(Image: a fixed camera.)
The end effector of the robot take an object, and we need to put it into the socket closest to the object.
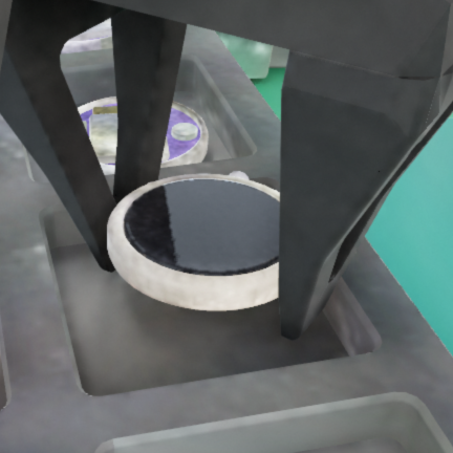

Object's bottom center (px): [207, 252]
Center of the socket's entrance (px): [192, 270]
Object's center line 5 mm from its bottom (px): [208, 234]
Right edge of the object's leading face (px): [307, 259]
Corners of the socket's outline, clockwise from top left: [37, 208], [274, 176], [386, 348], [81, 398]
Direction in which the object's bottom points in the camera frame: [0.02, 0.73, 0.69]
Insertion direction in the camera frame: [0.04, 0.71, 0.71]
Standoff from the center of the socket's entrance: 1.5 mm
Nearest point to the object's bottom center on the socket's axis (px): [192, 265]
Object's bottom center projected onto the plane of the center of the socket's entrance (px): [206, 257]
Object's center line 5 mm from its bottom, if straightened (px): [208, 234]
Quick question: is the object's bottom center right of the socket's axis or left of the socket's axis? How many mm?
Right, 3.0 mm
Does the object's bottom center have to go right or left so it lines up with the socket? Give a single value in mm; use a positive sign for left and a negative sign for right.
3.0
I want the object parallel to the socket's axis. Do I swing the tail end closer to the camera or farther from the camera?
Closer
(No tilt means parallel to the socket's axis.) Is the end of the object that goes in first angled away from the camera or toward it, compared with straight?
toward
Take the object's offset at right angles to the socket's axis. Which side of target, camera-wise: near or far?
Far.
